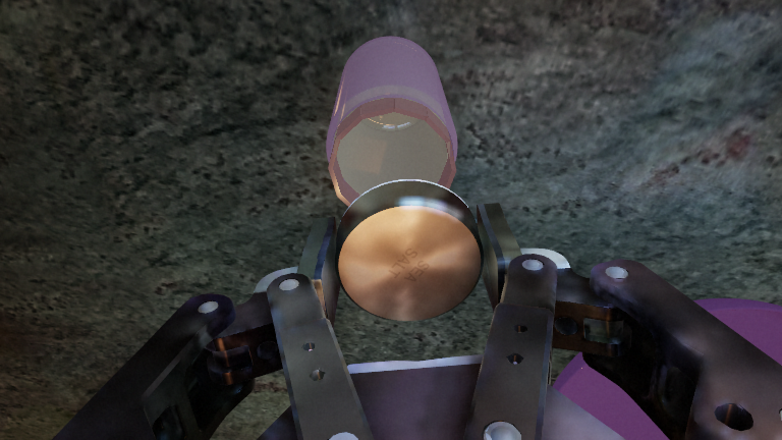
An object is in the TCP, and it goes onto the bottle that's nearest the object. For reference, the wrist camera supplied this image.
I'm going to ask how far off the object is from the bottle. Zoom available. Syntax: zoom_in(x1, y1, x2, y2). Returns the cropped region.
zoom_in(180, 30, 540, 390)
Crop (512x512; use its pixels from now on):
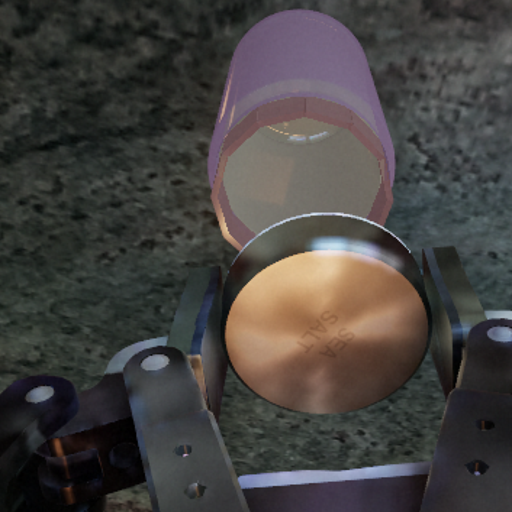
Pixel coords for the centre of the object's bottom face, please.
[323, 300]
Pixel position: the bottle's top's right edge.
[392, 193]
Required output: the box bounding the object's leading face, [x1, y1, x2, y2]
[223, 212, 423, 377]
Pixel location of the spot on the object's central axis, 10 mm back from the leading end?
[325, 326]
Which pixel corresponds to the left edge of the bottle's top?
[211, 202]
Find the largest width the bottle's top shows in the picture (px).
180 px
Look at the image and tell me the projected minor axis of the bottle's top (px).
162 px
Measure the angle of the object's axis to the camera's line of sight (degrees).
34 degrees
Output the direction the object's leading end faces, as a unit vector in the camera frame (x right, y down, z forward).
[-0.03, -0.52, 0.85]
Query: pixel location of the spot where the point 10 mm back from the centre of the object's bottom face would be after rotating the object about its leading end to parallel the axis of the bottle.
[325, 325]
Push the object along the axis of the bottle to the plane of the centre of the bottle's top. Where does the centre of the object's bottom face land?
[322, 291]
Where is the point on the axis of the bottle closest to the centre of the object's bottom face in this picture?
[302, 205]
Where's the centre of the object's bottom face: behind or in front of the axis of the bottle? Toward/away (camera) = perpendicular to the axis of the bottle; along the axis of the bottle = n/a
Behind
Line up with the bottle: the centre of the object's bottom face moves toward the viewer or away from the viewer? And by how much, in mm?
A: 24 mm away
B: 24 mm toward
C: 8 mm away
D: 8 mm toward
B
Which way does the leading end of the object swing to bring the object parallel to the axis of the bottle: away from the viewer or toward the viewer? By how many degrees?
Away, 2 degrees
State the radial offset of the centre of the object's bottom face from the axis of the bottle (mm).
24 mm
